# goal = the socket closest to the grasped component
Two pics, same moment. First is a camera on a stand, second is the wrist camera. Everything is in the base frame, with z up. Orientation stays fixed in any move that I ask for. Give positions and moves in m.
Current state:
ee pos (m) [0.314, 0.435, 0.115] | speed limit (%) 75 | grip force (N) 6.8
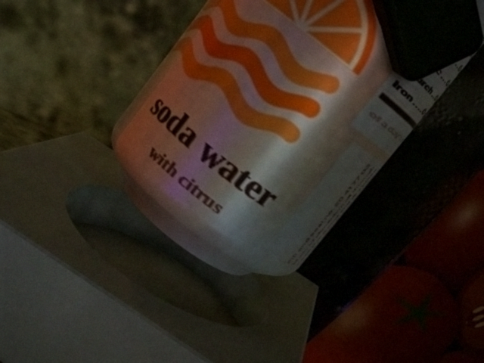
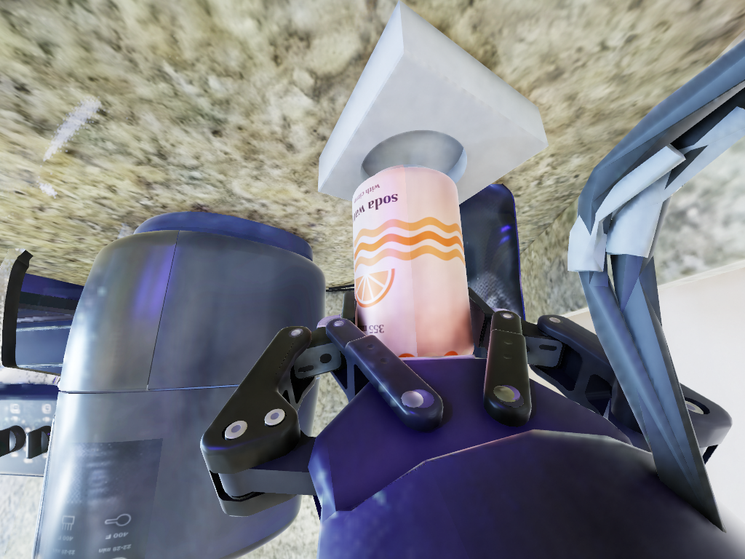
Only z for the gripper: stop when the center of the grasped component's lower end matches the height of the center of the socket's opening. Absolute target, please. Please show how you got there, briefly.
Now at [0.314, 0.435, 0.115]
Move by [0.000, 0.000, -0.013]
x: 0.314 + 0.000 = 0.314
y: 0.435 + 0.000 = 0.435
z: 0.115 - 0.013 = 0.102
So: [0.314, 0.435, 0.102]
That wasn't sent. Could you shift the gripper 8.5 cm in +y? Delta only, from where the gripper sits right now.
[0.000, 0.085, 0.000]
